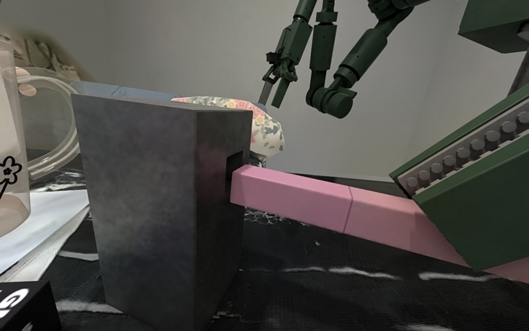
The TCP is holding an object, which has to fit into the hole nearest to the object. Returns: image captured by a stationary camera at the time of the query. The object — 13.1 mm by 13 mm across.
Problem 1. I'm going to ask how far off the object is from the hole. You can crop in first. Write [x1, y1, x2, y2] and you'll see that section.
[200, 100, 370, 270]
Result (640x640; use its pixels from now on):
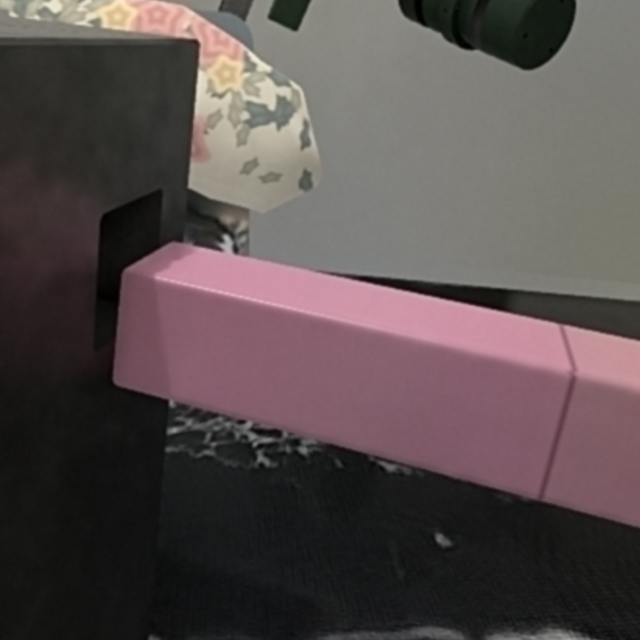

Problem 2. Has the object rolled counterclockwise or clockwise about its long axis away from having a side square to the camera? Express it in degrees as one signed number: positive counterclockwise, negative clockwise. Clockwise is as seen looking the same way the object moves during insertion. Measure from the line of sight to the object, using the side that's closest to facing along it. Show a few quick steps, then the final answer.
Across its leading end, its midline runs from (136,363) to (147,252)
Square to the camera, that would run from (126,367) to (156,251)
So it's rolled about 23° counterclockwise
So: 23

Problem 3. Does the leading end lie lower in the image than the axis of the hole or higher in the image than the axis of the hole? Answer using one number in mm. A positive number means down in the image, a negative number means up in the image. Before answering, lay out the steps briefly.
Leading end at (141,309), hole at (130,266)
Gap along the axis ≈ 1.6 mm
Pushed straight in, it lands at (128,305)
Its miss has a component of 39.1 px down in the image
Scale that way ≈ 9.19 px/mm
Offset = 39.1 / 9.19 = 4.3 mm
So: 4.3

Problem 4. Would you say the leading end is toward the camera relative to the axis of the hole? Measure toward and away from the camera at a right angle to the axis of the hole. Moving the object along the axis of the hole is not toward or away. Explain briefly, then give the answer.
Leading end at (141,309), hole at (130,266)
Gap along the axis ≈ 1.6 mm
Pushed straight in, it lands at (128,305)
Its miss has a component of 7.7 px away from the camera
Scale that way ≈ 3.65 px/mm
Offset = 7.7 / 3.65 = 2.1 mm
So: no

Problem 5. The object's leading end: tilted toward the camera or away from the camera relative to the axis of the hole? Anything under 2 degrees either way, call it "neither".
neither

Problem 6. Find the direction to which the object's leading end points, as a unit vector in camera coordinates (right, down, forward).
[-0.95, -0.20, 0.25]

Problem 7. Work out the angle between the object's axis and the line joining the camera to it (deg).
69
